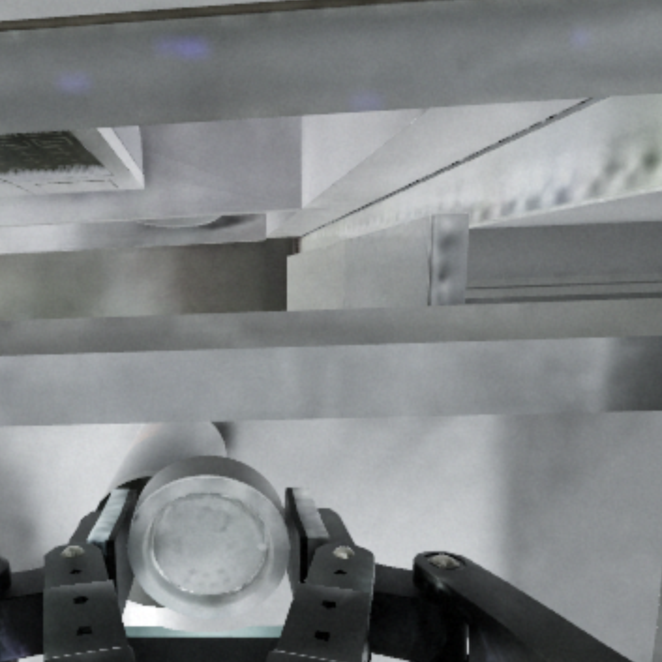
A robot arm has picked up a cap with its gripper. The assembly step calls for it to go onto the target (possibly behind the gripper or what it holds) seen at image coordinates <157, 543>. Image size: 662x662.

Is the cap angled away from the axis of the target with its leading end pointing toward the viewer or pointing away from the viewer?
toward
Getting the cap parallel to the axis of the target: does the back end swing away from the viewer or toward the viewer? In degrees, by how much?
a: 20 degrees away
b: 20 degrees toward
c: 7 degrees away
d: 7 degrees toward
d
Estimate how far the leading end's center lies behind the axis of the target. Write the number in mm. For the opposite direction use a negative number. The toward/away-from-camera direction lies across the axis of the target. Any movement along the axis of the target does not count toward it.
-11
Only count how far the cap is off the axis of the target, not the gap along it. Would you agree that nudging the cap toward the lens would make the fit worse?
Yes
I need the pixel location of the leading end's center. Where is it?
(209, 525)
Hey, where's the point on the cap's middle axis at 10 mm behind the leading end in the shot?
(208, 545)
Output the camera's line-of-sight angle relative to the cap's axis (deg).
30 degrees
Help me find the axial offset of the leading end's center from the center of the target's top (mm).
9 mm
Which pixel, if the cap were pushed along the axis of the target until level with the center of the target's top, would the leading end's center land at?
(209, 512)
